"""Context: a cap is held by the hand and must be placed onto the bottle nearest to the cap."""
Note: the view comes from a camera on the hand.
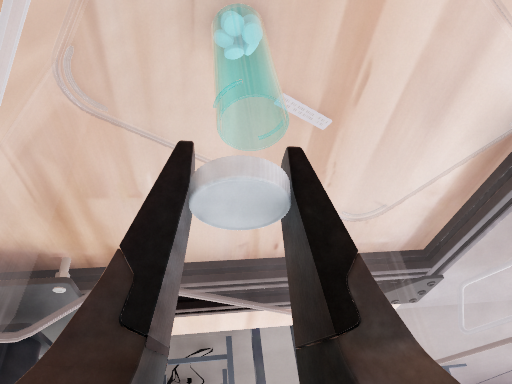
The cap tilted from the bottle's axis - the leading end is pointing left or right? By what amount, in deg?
Right, 5.2°
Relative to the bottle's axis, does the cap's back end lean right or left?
Left
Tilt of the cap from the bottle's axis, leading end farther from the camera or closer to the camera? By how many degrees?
Closer, 4.6°
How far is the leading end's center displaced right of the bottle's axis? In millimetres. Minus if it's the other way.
-6
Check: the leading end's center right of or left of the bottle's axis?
Left
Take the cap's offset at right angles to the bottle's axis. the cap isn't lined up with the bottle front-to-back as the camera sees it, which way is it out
forward, toward the camera
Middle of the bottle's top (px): [253, 125]
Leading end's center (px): [240, 186]
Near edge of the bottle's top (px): [250, 94]
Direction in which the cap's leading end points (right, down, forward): [-0.03, -0.83, 0.56]
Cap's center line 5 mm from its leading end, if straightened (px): [241, 201]
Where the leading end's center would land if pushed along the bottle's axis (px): [233, 125]
